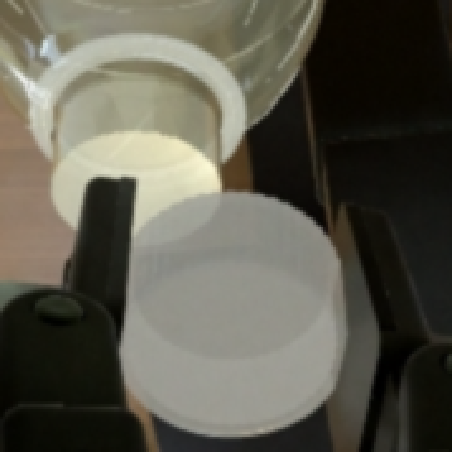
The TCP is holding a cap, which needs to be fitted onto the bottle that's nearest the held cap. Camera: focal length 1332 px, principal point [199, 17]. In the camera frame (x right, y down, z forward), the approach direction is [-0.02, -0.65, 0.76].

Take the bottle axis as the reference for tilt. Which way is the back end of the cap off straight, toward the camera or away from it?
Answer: Toward the camera, by 14°.
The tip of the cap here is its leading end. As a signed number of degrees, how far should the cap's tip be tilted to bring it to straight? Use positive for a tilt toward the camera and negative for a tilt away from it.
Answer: +14°
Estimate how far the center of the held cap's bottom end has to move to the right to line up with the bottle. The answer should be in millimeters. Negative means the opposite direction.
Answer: -13
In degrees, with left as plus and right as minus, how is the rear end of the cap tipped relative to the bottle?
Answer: +2°
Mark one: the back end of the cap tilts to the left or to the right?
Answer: left
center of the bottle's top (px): [135, 191]
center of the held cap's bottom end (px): [230, 283]
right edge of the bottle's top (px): [222, 190]
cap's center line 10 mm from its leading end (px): [231, 334]
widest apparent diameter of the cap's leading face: 225 px
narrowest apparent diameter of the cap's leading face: 180 px
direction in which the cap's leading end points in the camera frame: [0.01, -0.45, 0.89]
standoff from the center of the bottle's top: 16 mm
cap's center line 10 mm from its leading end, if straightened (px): [233, 347]
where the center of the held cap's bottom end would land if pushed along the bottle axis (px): [226, 189]
